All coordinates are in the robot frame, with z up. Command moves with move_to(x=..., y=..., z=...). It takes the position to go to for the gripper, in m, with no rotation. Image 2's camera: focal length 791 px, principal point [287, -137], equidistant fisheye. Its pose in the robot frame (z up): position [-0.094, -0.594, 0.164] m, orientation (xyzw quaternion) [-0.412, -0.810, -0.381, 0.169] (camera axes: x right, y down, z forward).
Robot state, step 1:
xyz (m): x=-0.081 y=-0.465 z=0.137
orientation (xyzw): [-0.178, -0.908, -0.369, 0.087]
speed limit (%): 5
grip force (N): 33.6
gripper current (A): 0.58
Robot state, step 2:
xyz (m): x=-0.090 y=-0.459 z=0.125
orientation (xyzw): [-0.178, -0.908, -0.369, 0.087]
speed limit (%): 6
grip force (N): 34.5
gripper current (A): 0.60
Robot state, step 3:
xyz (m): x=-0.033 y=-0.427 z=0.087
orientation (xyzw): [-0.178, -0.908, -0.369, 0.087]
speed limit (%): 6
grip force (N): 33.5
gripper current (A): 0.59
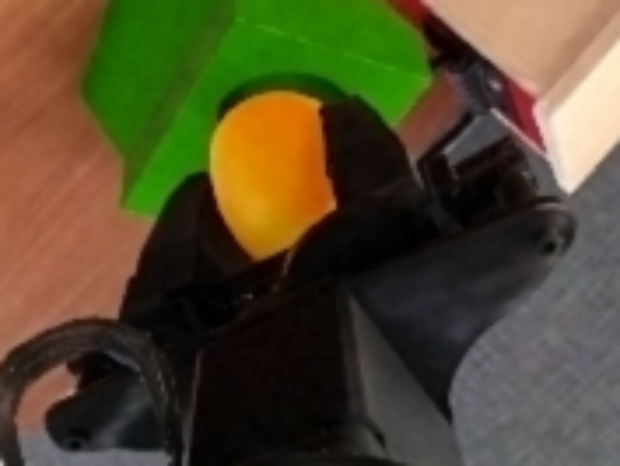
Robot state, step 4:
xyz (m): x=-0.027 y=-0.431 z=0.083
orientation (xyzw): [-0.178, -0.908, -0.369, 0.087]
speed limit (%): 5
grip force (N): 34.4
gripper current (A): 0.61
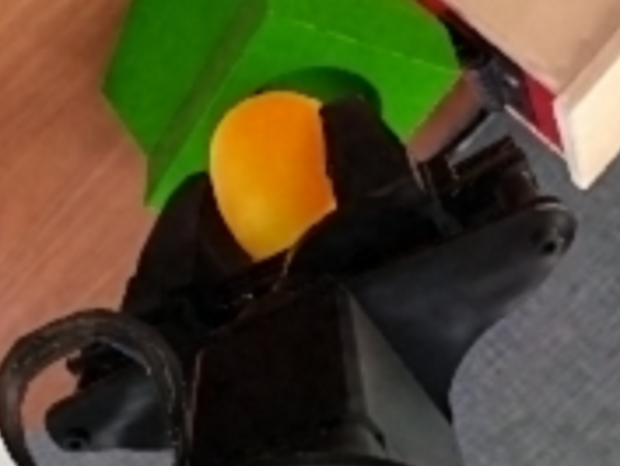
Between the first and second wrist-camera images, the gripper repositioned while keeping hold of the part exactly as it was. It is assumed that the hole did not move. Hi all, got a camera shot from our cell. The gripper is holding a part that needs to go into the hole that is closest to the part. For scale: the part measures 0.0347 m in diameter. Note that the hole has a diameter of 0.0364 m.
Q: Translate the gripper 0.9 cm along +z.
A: move_to(x=-0.027, y=-0.431, z=0.092)
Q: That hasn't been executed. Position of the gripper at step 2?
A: x=-0.090 y=-0.459 z=0.125
